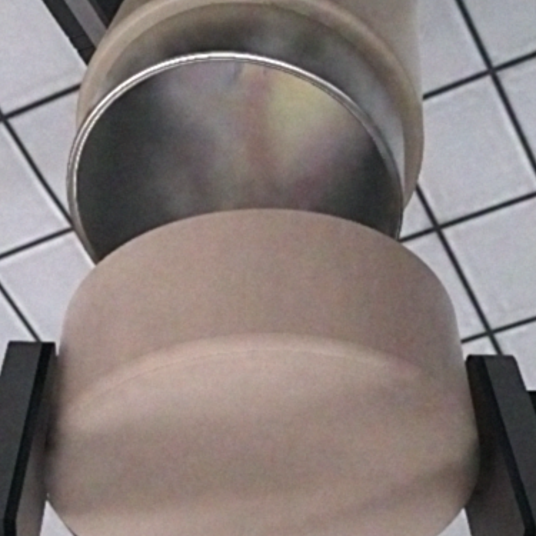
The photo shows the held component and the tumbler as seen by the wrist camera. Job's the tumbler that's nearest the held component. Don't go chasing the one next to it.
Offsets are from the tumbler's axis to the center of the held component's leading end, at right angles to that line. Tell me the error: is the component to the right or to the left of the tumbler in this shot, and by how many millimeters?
To the right, 9 millimeters
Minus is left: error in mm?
9 mm
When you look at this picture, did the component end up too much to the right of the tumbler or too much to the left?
right
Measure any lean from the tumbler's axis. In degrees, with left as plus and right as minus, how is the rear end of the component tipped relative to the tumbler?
-8.9°
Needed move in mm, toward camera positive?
17 mm
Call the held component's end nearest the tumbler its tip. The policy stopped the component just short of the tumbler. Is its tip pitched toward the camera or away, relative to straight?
Its tip is pitched toward the camera.
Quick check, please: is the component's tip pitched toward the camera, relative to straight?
Yes
